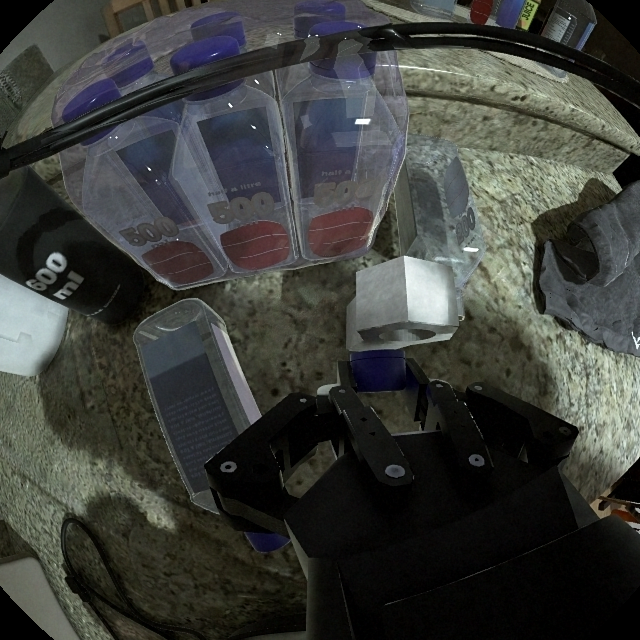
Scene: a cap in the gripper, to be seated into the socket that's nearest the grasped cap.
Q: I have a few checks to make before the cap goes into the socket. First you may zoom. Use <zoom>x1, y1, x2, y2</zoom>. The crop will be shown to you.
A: <zoom>280, 220, 500, 440</zoom>
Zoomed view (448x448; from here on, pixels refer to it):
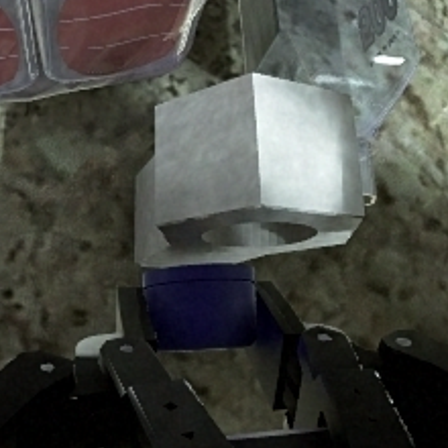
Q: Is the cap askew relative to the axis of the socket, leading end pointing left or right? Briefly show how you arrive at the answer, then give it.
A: Leading end at [198, 272]
20 mm back along its center line: [201, 343]
If it were straight, that would be at [197, 343]
The difference has a component of 3.9 px right
At about 3.59 px/mm, that's 3.9 / 3.59 = 1.1 mm
Its tail end leans asin(1.1 / 20) = 3° that way, so its leading end points left
Answer: left
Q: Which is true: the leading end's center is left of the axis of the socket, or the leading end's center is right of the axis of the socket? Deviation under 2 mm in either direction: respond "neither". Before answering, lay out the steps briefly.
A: Leading end at [198, 272], socket at [259, 235]
Gap along the axis ≈ 10.3 mm
Pushed straight in, it lands at [197, 236]
Its miss has a component of 62.0 px left
Scale that way ≈ 3.48 px/mm
Offset = 62.0 / 3.48 = 17.8 mm
Answer: left
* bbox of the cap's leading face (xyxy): [142, 263, 253, 280]
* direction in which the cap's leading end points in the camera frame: [-0.02, -0.96, 0.26]
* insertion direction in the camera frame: [0.04, -0.96, 0.26]
